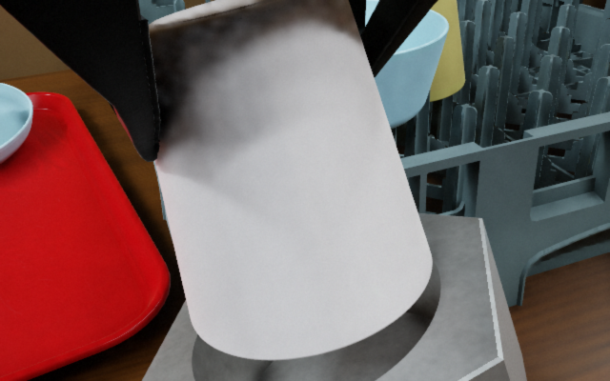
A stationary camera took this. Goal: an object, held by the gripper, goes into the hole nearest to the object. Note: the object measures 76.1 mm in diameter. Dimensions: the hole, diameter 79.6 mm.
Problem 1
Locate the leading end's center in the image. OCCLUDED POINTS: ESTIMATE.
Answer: x=309, y=277
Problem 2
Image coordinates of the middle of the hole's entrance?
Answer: x=311, y=308
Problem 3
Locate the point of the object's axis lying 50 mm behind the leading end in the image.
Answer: x=268, y=128
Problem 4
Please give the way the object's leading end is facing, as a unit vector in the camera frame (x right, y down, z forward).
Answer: [0.23, 0.89, 0.39]
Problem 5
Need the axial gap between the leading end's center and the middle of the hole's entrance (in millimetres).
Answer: 6.2 mm
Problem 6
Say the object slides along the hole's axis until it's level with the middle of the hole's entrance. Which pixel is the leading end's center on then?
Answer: x=316, y=293
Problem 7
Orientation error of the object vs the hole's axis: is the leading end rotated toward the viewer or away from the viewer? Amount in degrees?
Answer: toward, 0.1°
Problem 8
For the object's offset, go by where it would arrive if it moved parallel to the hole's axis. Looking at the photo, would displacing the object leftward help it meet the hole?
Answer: Yes
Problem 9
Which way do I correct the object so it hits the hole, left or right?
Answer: left
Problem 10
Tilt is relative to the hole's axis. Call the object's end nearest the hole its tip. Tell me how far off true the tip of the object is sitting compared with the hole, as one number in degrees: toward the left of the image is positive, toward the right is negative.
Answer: 8.1°
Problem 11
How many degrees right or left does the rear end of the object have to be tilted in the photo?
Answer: 8.1° left.
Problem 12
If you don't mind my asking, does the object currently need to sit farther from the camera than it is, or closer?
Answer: closer
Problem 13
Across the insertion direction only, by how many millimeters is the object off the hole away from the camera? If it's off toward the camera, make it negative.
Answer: +6.7 mm
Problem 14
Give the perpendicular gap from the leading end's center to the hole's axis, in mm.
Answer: 7.6 mm
